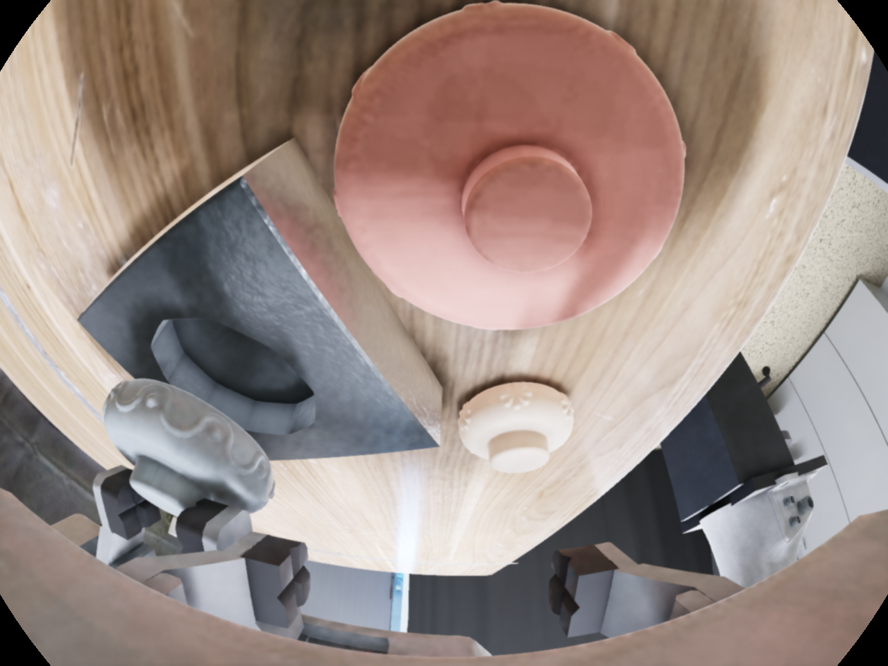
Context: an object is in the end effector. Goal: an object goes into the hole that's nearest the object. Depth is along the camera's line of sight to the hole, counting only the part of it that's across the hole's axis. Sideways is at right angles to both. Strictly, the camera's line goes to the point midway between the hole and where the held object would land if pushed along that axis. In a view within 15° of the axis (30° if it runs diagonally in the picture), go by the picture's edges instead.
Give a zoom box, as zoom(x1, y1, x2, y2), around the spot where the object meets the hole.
zoom(70, 280, 360, 570)
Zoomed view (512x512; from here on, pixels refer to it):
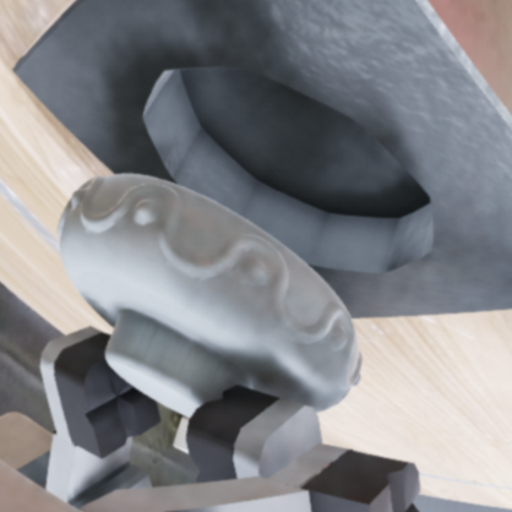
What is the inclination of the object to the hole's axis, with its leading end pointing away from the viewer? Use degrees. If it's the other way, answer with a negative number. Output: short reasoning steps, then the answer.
Leading end at (222, 269)
20 mm back along its center line: (180, 363)
If it were straight, that would be at (185, 366)
The difference has a component of 0.7 px toward the viewer
At about 0.92 px/mm, that's 0.7 / 0.92 = 0.8 mm
Its tail end leans asin(0.8 / 20) = 2° that way, so its leading end points away from the viewer
Final answer: 2
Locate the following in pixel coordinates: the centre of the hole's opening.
(281, 187)
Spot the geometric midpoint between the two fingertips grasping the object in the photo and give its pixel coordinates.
(158, 368)
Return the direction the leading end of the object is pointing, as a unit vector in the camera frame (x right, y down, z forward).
[0.04, -0.66, 0.75]
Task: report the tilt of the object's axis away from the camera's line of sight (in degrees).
70
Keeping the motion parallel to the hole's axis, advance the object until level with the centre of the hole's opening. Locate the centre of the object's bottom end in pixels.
(260, 183)
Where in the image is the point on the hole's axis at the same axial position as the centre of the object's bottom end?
(244, 275)
